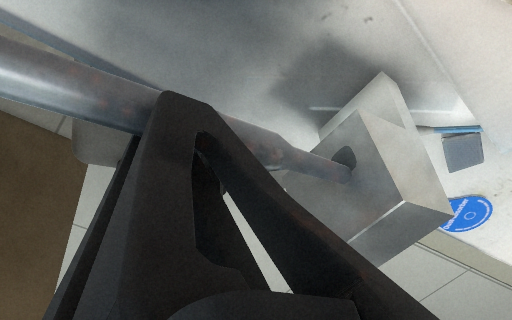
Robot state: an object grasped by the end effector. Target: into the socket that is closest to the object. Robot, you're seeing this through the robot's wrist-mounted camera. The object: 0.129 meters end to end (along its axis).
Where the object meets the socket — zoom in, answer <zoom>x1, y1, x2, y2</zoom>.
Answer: <zoom>290, 130, 400, 240</zoom>
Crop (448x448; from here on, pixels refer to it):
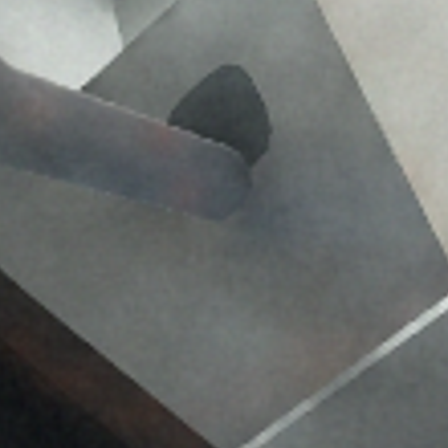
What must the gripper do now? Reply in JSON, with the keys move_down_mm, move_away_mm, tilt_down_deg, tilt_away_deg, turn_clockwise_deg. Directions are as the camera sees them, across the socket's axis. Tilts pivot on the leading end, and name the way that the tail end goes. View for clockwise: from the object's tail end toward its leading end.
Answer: {"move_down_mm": -4.0, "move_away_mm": 4.2, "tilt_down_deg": 0, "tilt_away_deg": -2, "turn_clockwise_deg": 0}
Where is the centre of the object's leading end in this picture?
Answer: (228, 187)
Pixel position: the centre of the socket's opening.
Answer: (216, 131)
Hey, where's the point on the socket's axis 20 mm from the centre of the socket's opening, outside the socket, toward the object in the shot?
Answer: (47, 75)
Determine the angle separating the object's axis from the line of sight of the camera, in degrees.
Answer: 44°
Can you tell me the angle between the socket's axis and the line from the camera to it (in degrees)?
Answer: 43°
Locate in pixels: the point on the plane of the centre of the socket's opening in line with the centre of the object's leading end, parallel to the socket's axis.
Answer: (237, 189)
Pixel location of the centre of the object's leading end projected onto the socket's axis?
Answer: (208, 128)
